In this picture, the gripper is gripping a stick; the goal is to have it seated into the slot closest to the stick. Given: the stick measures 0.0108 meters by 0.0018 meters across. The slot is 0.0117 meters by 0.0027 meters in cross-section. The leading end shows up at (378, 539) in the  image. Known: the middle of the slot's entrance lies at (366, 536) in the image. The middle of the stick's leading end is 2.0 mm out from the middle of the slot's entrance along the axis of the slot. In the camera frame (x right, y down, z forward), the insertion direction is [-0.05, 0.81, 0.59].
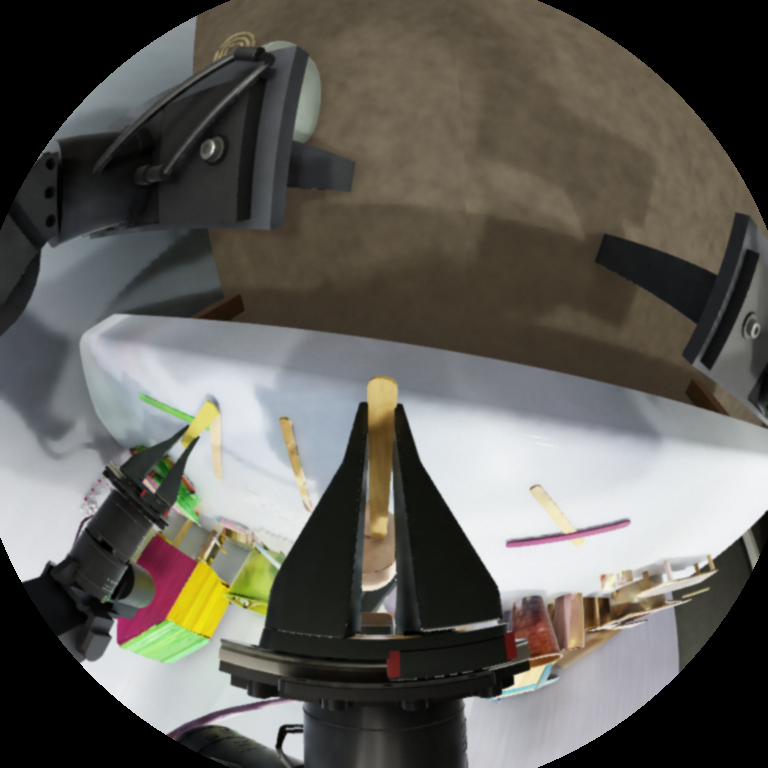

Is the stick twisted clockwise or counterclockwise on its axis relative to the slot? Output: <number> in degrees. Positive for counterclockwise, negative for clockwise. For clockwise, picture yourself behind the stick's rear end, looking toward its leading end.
4.8
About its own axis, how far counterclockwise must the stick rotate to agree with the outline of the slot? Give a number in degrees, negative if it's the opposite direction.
-4.8
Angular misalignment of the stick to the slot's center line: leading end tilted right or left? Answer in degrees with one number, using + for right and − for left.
1.5
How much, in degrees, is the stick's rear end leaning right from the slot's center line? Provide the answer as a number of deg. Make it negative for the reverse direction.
-1.5
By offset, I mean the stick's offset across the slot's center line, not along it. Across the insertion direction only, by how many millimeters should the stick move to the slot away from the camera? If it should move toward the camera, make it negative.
+2 mm
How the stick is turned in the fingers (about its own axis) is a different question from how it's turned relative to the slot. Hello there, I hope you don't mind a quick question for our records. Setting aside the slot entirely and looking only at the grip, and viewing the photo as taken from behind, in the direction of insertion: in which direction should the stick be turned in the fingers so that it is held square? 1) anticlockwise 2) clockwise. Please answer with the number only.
1
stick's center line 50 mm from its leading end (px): (379, 506)
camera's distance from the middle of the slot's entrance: 21.5 cm
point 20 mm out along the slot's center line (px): (366, 525)
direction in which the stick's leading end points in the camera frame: [-0.03, 0.81, 0.59]
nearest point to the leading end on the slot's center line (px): (366, 535)
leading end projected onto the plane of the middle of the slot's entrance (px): (378, 540)
